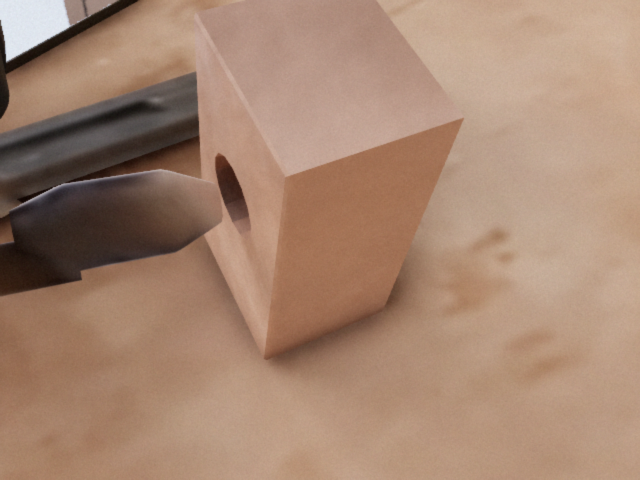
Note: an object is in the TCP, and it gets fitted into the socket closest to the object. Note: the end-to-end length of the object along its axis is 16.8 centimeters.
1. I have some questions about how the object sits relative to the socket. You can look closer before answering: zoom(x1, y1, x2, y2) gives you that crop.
zoom(0, 30, 320, 350)
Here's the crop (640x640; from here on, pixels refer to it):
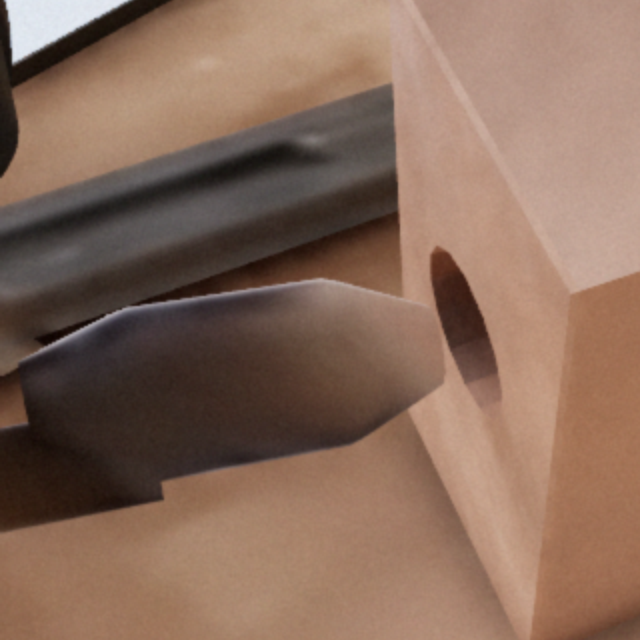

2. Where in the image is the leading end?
(433, 345)

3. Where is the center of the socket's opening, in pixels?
(465, 333)

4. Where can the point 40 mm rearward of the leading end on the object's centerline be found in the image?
(43, 417)

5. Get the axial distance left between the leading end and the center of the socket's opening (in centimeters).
0.33 cm

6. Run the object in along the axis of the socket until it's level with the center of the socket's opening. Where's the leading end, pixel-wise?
(462, 336)

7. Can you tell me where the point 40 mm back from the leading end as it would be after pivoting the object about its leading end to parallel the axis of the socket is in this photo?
(59, 471)

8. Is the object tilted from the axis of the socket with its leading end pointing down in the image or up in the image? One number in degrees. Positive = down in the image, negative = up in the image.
8

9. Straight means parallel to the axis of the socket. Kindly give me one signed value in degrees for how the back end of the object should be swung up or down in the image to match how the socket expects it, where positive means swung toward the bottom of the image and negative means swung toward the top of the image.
+8°

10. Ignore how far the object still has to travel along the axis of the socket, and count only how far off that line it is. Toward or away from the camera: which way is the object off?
Away from the camera

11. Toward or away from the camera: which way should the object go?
Toward the camera
